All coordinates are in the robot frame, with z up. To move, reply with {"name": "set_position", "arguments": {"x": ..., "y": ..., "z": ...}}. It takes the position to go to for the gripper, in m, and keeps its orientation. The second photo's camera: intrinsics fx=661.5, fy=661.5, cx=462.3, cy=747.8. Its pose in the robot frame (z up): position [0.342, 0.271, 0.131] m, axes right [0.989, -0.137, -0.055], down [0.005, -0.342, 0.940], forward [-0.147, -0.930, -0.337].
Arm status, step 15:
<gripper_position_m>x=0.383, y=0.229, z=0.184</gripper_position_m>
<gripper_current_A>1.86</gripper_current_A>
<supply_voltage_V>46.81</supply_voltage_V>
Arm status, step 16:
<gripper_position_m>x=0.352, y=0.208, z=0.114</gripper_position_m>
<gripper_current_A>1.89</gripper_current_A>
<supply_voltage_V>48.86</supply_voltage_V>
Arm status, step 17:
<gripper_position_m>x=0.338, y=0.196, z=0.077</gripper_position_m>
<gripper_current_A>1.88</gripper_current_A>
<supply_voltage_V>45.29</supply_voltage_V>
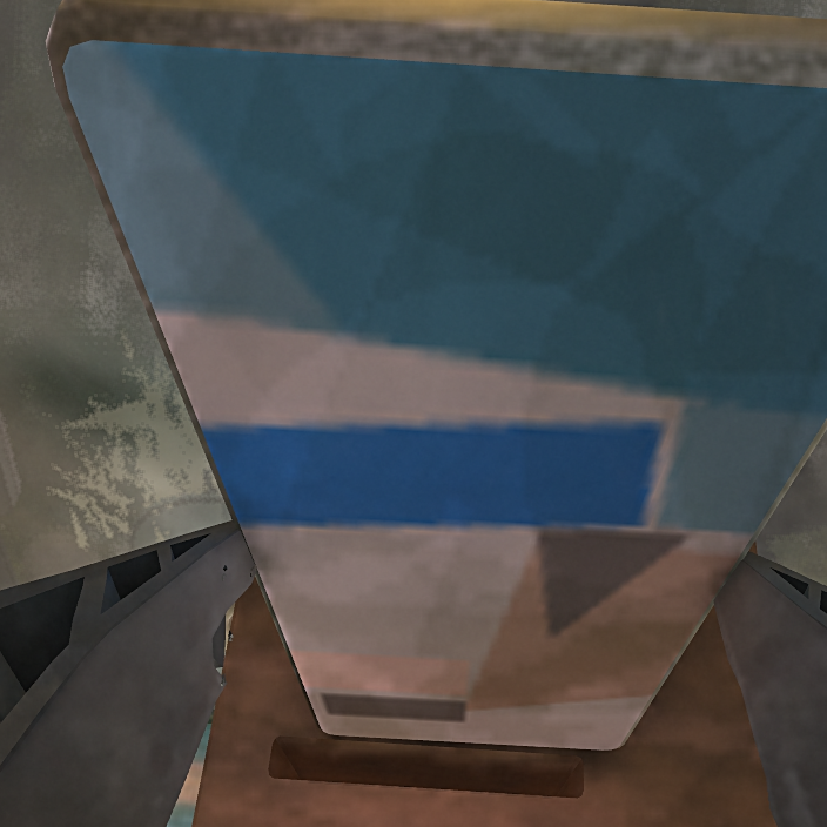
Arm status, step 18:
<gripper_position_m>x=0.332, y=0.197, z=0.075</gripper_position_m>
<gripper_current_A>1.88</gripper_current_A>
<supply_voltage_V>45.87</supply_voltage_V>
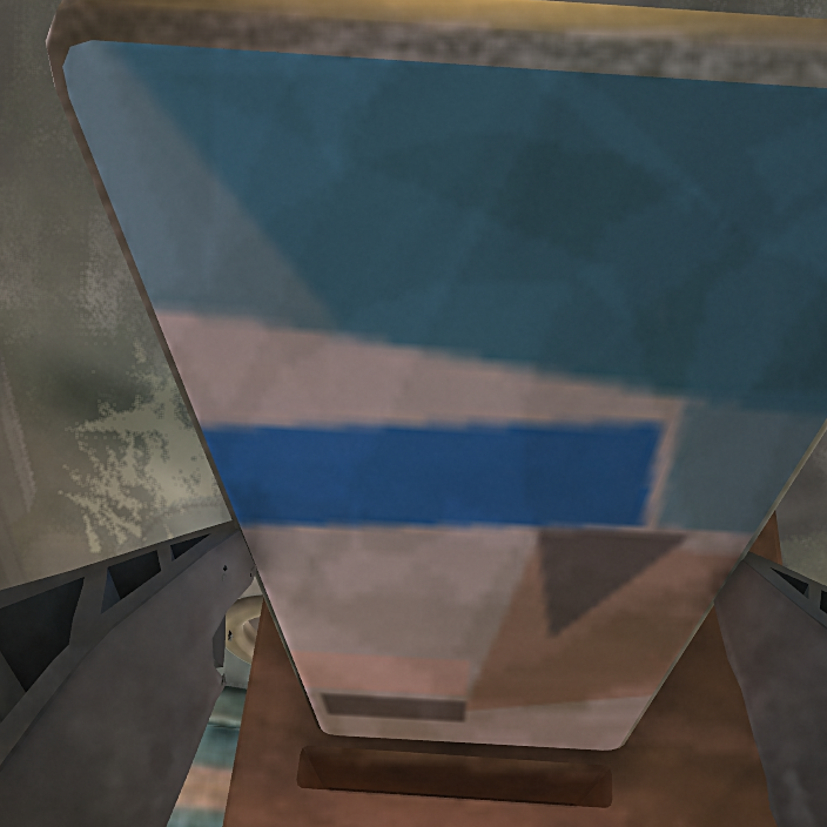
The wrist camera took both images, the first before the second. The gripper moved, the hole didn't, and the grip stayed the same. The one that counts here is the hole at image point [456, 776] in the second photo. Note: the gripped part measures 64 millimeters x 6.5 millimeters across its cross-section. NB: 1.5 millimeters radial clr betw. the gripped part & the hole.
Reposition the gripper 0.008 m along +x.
{"name": "set_position", "arguments": {"x": 0.340, "y": 0.197, "z": 0.075}}
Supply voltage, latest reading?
45.87 V
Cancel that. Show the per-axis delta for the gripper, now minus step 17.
x=-0.006, y=0.001, z=-0.002
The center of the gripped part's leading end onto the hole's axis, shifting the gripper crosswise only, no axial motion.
{"name": "set_position", "arguments": {"x": 0.330, "y": 0.197, "z": 0.084}}
